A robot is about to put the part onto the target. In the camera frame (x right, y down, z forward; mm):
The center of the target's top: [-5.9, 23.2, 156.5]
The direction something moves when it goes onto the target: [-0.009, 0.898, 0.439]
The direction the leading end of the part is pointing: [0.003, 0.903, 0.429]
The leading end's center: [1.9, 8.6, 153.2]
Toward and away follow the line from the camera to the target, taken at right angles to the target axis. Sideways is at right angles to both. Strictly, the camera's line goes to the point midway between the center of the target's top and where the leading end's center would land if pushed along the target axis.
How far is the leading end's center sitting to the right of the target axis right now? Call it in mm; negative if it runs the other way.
7.6
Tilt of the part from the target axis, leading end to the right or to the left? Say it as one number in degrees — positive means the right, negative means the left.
1
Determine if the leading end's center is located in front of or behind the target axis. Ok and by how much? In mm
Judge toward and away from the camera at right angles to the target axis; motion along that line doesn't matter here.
behind, 3.5 mm
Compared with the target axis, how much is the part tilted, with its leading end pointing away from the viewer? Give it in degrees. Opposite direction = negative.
-1
